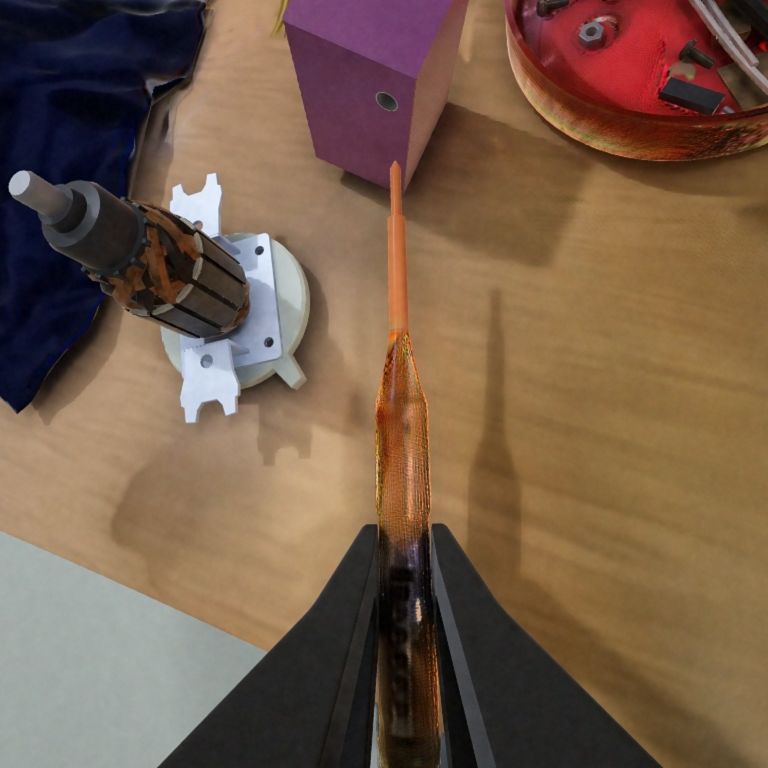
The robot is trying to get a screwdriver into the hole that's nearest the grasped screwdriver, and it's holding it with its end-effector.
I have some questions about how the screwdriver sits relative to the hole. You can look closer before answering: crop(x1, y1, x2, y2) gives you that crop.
crop(260, 0, 540, 280)
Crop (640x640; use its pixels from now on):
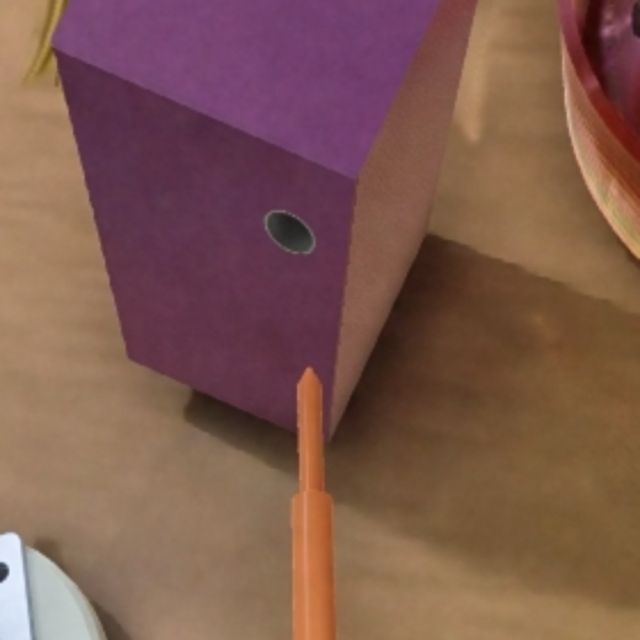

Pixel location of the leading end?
x=309, y=369

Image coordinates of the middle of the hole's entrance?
x=289, y=232

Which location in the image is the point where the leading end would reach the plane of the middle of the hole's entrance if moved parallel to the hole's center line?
x=355, y=269

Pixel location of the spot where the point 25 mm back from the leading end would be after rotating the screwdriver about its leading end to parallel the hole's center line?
x=214, y=572

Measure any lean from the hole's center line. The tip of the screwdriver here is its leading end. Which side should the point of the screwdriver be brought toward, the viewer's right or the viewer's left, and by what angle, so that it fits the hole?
The viewer's right, 24°

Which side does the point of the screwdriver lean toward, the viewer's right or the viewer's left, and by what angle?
The viewer's left, 24°

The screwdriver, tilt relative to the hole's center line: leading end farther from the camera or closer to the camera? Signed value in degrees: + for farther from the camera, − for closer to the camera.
8

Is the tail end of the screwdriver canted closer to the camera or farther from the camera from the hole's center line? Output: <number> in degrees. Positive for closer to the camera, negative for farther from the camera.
8

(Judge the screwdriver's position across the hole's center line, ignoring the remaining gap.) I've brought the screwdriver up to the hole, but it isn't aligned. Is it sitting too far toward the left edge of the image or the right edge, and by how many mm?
The right edge, 8.1 mm

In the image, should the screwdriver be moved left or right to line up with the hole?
Left
